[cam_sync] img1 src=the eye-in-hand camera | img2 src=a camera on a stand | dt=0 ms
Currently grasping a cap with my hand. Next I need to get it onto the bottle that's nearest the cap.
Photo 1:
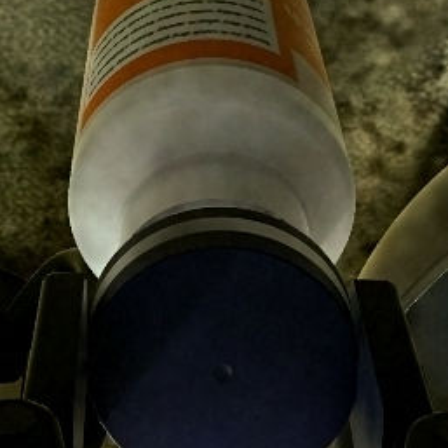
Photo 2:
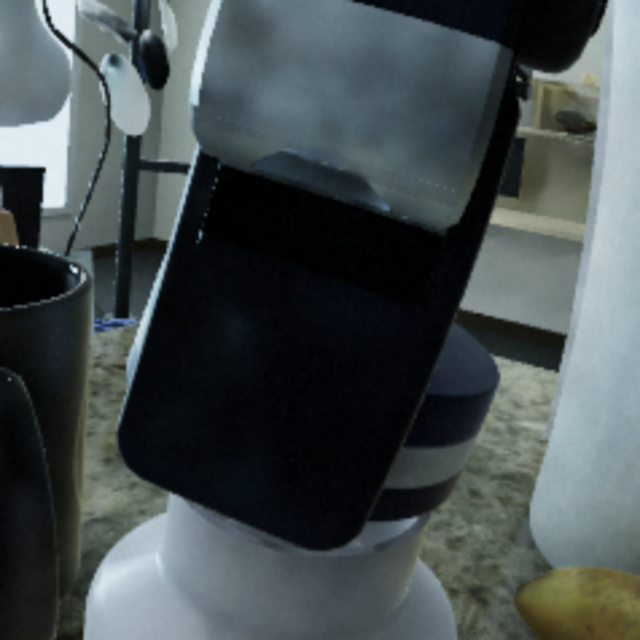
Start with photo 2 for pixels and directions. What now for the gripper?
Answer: Tilt the cap's back end 12° left, pivoting on its leading end. Move the cap 2.4 mm right. Then guide it straight on.
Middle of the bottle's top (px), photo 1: (215, 282)
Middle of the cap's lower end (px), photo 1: (219, 327)
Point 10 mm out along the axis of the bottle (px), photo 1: (217, 323)
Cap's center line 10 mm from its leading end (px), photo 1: (221, 361)
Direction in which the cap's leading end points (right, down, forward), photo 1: [0.04, -0.28, 0.96]
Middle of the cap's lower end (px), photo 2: (296, 412)
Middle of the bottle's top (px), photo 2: (304, 477)
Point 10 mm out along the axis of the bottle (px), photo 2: (319, 400)
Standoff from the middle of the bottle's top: 8.1 mm
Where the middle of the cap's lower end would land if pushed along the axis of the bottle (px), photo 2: (285, 474)
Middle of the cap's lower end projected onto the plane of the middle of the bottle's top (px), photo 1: (217, 294)
